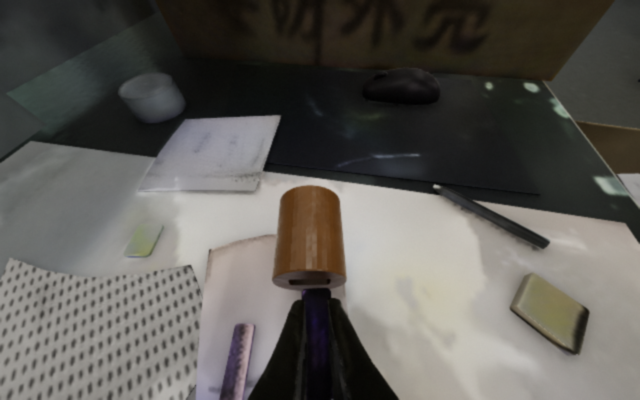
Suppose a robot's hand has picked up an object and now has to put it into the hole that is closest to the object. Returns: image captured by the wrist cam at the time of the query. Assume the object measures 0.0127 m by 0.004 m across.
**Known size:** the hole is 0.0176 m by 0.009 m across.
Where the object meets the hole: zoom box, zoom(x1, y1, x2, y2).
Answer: zoom(200, 210, 390, 400)
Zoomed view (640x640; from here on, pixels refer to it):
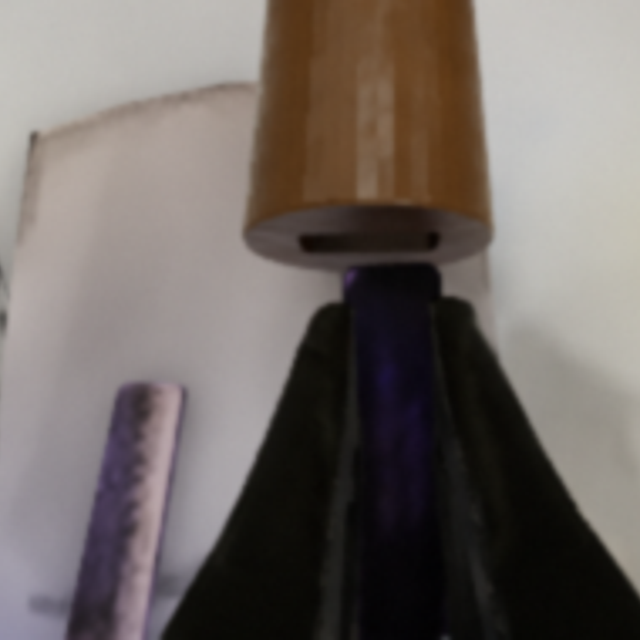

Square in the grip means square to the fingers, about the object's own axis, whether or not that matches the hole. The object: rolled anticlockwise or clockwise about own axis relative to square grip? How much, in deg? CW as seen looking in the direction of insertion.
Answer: clockwise, 7°

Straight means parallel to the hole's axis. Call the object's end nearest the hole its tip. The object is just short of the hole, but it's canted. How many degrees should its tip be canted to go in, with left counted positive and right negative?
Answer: -2°

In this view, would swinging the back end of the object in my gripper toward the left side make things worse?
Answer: No

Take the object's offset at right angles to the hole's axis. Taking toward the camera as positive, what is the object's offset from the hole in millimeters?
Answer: -3.7 mm

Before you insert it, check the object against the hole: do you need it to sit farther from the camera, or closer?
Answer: Closer

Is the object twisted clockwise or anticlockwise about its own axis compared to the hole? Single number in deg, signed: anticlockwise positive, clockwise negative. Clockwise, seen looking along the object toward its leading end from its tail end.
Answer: -7

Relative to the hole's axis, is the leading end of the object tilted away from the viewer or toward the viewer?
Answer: toward

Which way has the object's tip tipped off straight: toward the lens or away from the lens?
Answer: Toward the lens, by 16°.

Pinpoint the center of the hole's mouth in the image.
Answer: (369, 243)

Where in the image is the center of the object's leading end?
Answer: (390, 263)

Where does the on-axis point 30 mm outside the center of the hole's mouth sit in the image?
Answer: (368, 544)

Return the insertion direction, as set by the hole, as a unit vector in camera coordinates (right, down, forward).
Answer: [-0.02, -0.82, 0.58]

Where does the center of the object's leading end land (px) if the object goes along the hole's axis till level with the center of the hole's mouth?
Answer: (390, 250)
